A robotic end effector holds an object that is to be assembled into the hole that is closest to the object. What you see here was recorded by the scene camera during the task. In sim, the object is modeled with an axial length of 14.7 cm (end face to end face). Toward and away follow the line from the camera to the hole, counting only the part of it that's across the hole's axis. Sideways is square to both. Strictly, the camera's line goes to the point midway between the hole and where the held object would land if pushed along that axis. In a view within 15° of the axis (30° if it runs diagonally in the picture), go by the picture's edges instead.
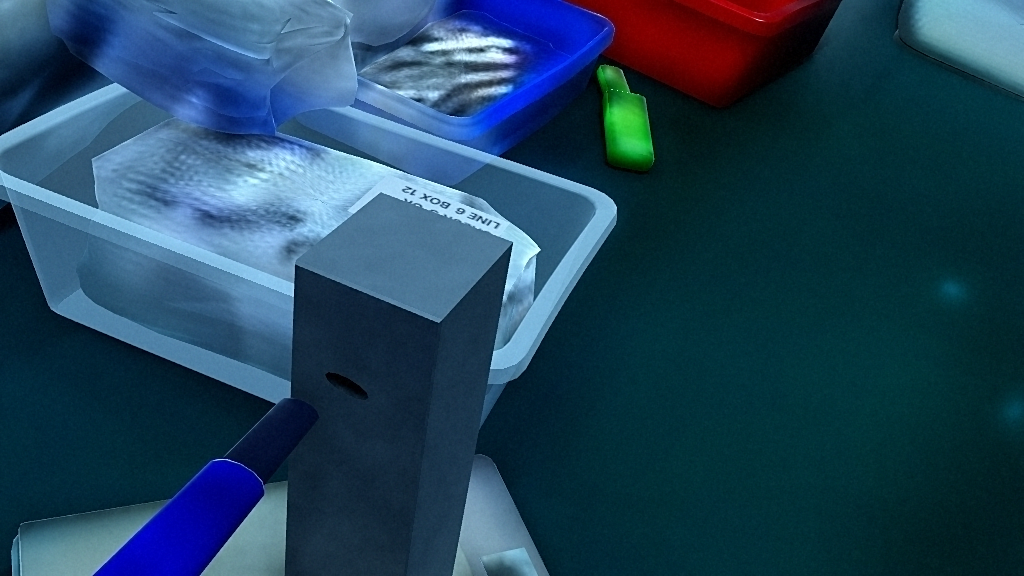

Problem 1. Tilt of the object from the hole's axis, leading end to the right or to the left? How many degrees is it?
2 degrees left

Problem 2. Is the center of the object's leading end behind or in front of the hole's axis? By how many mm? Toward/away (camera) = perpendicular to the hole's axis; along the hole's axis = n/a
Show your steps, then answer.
Leading end at [306, 401], hole at [346, 386]
Gap along the axis ≈ 10.2 mm
Pushed straight in, it lands at [340, 368]
Its miss has a component of 8.3 px toward the viewer
Scale that way ≈ 3.86 px/mm
Offset = 8.3 / 3.86 = 2.2 mm
So: 2.2 mm in front

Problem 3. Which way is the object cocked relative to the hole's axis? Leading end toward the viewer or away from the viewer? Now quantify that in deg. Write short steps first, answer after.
If it were straight, the object would be seen about 51° from end-on
It's seen about 46° from end-on
Its rear end leans 51 - 46 = 5° toward the viewer, so its leading end points away from the viewer
So: 5 degrees away

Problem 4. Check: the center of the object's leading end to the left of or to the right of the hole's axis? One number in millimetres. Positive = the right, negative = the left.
-3.0
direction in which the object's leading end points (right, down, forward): [0.33, -0.46, 0.83]
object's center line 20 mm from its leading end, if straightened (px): [230, 478]
